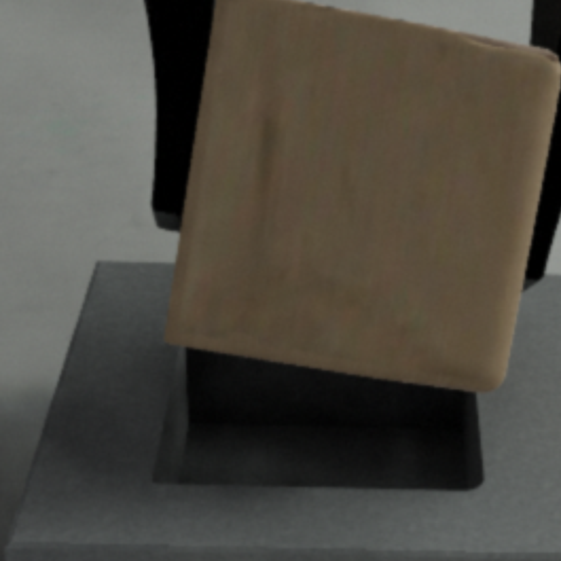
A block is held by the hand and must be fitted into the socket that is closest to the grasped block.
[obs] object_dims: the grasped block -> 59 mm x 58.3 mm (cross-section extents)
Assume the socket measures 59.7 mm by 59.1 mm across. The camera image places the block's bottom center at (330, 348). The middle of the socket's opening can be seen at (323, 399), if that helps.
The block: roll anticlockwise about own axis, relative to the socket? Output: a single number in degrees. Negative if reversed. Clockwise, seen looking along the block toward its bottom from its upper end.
1
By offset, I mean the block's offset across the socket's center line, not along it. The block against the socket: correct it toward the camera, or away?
away
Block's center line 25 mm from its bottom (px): (353, 216)
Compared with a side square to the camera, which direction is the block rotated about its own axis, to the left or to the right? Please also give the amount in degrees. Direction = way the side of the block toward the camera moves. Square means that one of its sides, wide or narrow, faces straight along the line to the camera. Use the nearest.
Right, 3 degrees
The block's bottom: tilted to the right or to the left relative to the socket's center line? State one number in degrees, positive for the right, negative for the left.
-9
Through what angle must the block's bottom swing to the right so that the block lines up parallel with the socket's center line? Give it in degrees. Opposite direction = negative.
9
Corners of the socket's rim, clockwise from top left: (184, 321), (470, 329), (485, 491), (151, 483)
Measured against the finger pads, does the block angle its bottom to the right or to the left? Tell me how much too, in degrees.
0 degrees
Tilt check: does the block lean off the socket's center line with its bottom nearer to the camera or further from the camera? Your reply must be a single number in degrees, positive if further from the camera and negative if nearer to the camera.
-22
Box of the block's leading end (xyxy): [162, 304, 504, 400]
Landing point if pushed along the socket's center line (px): (329, 410)
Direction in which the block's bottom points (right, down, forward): [-0.18, 0.97, 0.16]
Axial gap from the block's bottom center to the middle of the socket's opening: 13.8 mm
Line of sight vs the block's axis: 82 degrees
